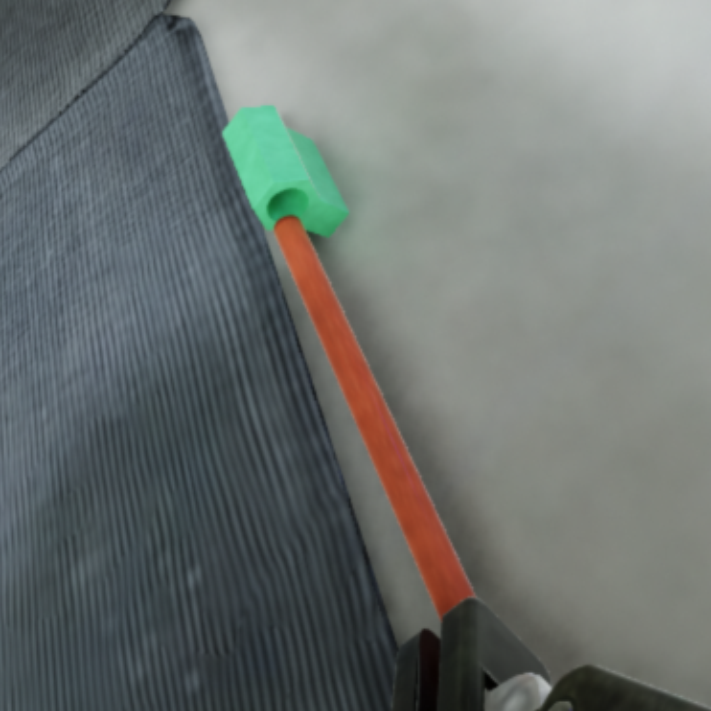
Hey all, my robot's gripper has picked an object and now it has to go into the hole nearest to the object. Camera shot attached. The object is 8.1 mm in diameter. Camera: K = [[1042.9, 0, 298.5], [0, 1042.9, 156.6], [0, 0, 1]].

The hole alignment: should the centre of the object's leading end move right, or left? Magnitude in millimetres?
2.4 mm right

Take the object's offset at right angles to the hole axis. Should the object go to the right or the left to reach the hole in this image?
The right

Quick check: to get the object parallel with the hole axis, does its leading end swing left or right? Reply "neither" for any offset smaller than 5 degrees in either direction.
neither

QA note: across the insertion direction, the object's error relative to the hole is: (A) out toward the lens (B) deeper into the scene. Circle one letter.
B
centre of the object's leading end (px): (287, 225)
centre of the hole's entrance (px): (287, 205)
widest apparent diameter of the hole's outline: 44 px
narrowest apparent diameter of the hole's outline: 31 px
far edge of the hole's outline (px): (293, 219)
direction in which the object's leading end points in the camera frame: [-0.30, -0.60, 0.74]
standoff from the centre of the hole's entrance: 1.5 mm
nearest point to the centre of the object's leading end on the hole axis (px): (289, 208)
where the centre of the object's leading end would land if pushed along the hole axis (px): (285, 222)
